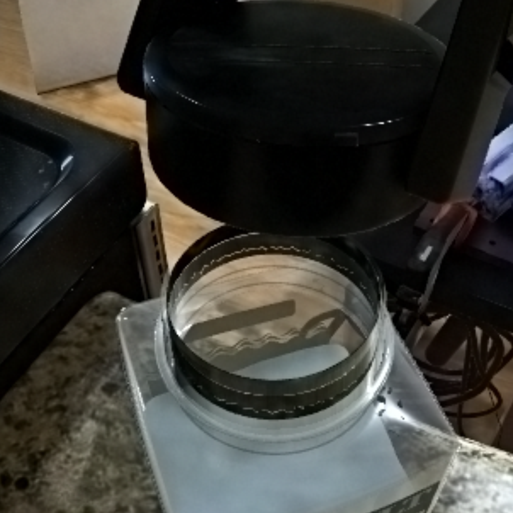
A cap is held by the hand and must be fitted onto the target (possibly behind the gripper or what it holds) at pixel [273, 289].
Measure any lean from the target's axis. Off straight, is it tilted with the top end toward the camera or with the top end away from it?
Top away
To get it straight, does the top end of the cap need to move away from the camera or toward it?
Toward
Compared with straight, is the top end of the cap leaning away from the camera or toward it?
Away
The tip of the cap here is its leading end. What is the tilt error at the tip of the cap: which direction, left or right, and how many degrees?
Left, 2°
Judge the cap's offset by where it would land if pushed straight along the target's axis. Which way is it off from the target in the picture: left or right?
Right
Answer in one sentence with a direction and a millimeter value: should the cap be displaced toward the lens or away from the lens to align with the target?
It should be displaced 4.8 mm toward the lens.
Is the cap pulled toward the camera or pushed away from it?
pushed
